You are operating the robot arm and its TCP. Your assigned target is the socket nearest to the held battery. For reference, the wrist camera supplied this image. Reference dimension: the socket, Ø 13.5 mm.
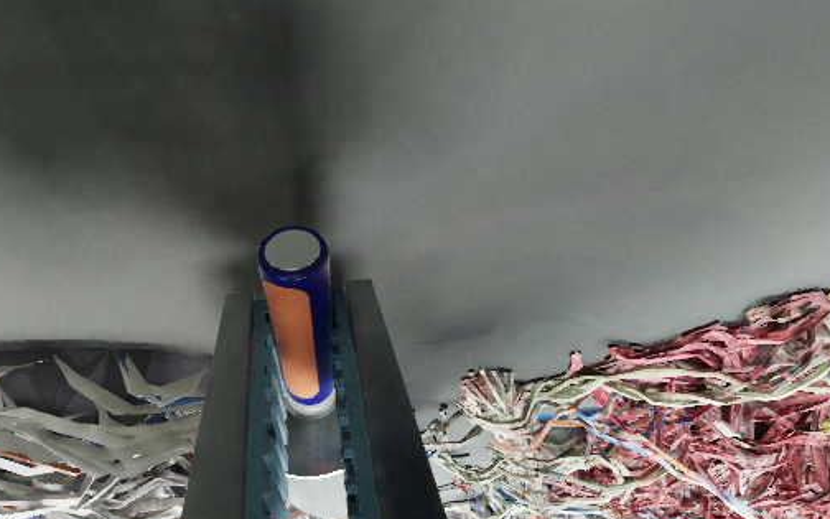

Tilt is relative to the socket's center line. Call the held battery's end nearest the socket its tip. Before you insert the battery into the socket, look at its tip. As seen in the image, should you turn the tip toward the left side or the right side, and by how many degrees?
The right side, 5 degrees

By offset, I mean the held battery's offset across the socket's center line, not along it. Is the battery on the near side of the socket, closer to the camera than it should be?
Yes
